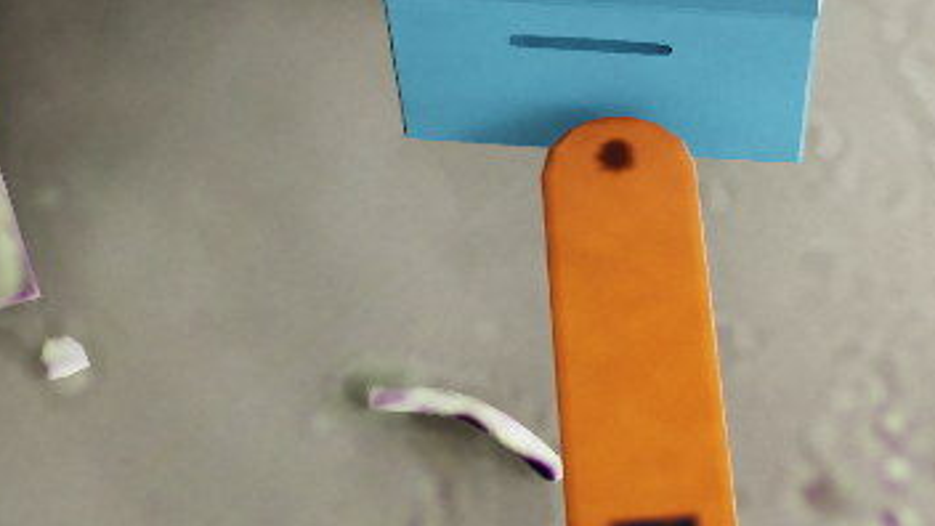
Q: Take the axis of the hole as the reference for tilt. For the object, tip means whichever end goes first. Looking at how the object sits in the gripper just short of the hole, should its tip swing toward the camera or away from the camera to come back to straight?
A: Its tip should swing 3.3° away from the camera.
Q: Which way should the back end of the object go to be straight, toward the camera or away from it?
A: Toward the camera, by 3.3°.
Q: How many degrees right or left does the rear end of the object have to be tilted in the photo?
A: 9.3° left.
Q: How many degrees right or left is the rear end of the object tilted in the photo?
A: 9.3° right.
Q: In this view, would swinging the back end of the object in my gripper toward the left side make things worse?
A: No
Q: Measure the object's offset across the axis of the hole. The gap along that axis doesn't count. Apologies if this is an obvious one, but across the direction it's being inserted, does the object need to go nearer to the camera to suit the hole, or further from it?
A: nearer
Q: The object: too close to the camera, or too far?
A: Too far
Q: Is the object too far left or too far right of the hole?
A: right
